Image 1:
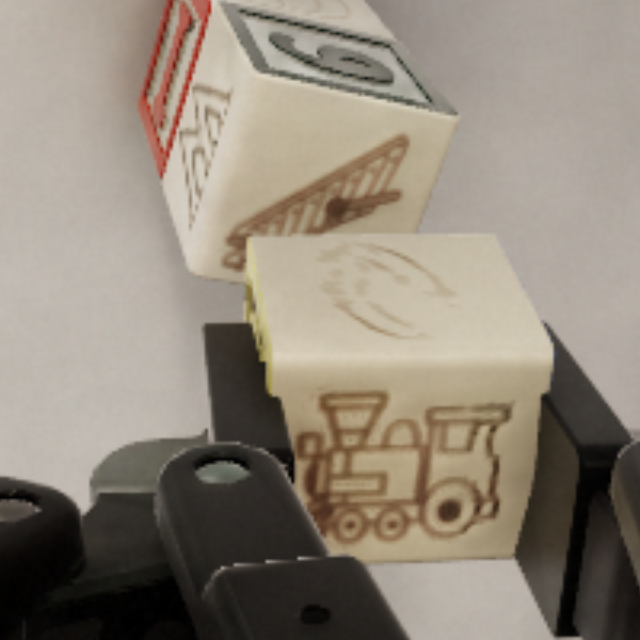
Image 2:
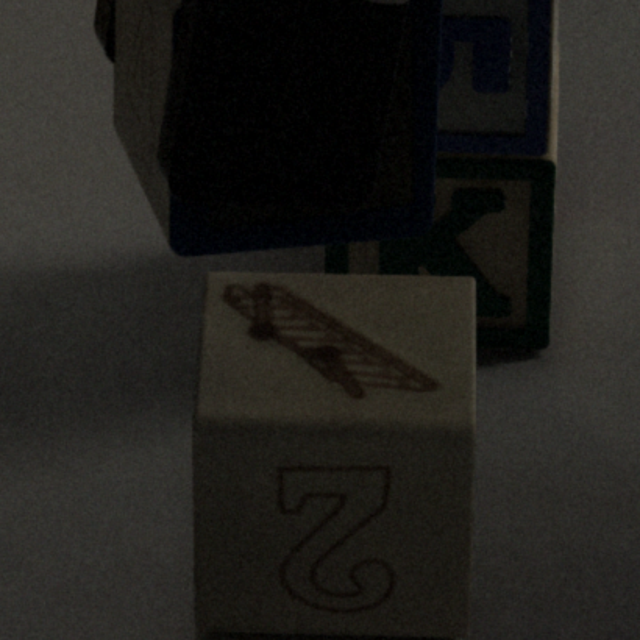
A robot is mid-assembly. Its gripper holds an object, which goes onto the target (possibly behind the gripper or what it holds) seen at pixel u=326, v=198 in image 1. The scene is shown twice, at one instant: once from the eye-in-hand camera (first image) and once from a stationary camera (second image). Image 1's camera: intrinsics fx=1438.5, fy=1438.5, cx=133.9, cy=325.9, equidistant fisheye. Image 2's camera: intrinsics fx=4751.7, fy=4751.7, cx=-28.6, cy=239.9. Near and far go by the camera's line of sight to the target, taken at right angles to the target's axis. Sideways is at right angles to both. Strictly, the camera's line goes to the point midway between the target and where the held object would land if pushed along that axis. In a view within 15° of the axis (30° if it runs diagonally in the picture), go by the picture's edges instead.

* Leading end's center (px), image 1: (364, 332)
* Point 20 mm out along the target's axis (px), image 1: (365, 272)
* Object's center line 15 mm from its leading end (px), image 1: (384, 397)
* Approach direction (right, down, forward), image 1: [-0.12, -0.53, 0.84]
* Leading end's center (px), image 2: (269, 186)
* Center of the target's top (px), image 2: (337, 344)
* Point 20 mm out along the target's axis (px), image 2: (338, 191)
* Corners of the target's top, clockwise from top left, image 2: (203, 265), (478, 270), (478, 427), (189, 421)
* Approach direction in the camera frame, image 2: [0.04, 0.83, 0.55]
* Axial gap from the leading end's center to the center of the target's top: 21.7 mm
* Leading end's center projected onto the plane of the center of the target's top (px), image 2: (269, 353)
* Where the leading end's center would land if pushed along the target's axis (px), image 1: (323, 248)

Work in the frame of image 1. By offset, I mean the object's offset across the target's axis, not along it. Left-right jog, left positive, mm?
-3.4 mm

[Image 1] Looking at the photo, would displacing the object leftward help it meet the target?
No

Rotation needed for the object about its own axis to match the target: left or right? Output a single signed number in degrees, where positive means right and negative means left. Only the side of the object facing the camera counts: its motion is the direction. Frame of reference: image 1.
15

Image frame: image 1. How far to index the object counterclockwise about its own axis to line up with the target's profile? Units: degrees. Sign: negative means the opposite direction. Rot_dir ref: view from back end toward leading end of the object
-15

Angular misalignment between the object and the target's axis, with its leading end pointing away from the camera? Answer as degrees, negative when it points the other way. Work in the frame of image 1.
5

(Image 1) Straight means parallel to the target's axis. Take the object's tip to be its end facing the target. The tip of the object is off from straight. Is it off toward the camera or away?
away

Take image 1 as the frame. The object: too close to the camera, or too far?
Too far

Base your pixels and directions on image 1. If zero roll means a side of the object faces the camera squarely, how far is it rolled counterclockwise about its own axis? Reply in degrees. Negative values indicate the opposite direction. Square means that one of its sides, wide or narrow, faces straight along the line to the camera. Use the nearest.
-19

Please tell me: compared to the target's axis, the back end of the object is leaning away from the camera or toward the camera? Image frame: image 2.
Away

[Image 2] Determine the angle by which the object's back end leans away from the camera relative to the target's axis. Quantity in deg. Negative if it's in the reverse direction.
7

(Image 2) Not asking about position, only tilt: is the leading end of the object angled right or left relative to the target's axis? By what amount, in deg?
1 deg left
